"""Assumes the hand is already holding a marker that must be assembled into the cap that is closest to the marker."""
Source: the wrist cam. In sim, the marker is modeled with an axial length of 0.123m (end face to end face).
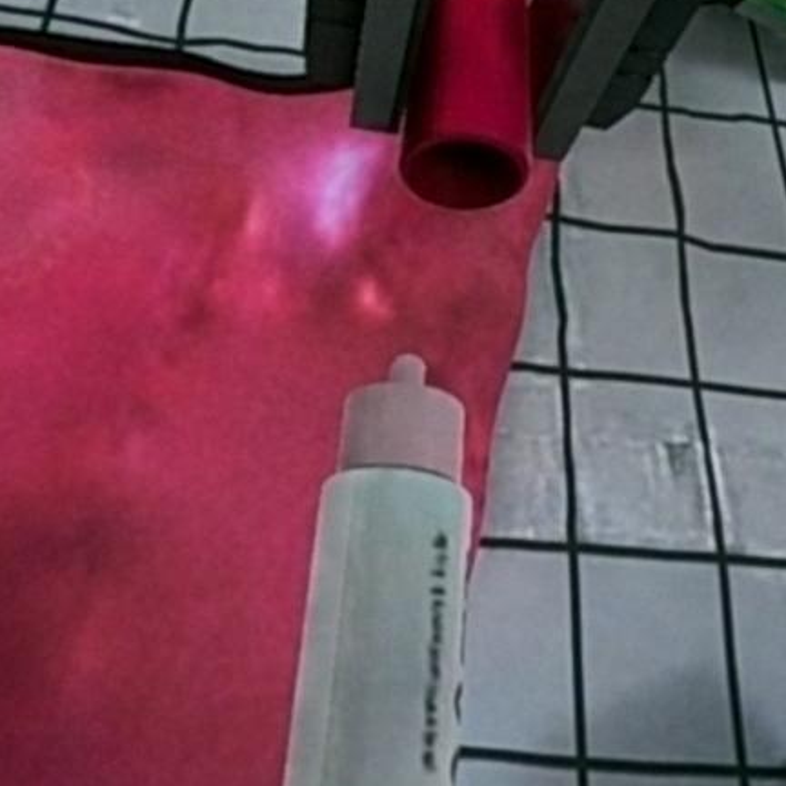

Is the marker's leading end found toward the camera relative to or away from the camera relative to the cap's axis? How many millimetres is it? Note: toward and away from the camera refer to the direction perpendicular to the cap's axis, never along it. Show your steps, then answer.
Leading end at (409,355), cap at (463,176)
Gap along the axis ≈ 25.7 mm
Pushed straight in, it lands at (425,163)
Its miss has a component of 10.6 px toward the camera
Scale that way ≈ 4.96 px/mm
Offset = 10.6 / 4.96 = 2.1 mm
Answer: toward, 2.1 mm

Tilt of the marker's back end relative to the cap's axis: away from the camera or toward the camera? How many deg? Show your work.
Leading end at (409,355)
30 mm back along its center line: (383,642)
If it were straight, that would be at (385,644)
The difference has a component of 0.9 px toward the camera
At about 1.46 px/mm, that's 0.9 / 1.46 = 0.6 mm
Its back end leans asin(0.6 / 30) = 1° that way, so its leading end points away from the camera
Answer: toward, 1°
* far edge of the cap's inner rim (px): (460,208)
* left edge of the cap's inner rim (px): (407,172)
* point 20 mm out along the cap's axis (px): (455,321)
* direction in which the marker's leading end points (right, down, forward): [0.09, -0.89, 0.45]
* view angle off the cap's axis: 54°
